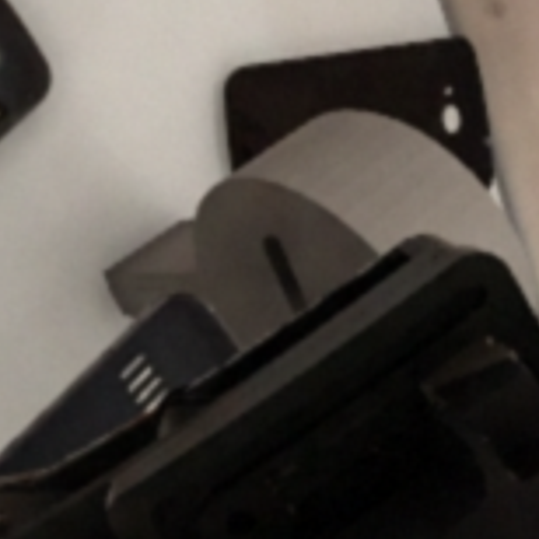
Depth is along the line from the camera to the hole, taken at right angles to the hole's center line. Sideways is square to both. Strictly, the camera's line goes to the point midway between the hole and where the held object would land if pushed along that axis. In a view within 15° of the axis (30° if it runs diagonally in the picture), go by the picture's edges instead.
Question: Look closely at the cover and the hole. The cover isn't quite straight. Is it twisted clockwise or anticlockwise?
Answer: anticlockwise
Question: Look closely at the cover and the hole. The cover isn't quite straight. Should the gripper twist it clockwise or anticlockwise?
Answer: clockwise
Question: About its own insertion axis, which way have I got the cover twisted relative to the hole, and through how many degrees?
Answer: Counterclockwise, through 5 degrees.
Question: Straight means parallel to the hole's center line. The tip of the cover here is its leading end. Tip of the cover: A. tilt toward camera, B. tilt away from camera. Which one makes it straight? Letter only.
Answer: A
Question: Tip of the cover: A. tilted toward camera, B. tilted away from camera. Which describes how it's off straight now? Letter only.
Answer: B
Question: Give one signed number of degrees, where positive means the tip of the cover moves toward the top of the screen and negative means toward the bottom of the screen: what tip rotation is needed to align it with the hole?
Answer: -9
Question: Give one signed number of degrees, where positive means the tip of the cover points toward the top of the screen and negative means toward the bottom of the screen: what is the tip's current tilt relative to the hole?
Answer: 9
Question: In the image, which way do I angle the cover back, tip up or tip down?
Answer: Tip down
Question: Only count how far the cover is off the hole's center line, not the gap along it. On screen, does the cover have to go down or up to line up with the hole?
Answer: Down
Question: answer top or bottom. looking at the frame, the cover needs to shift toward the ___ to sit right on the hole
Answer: bottom
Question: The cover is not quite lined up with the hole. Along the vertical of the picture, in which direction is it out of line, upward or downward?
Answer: Upward
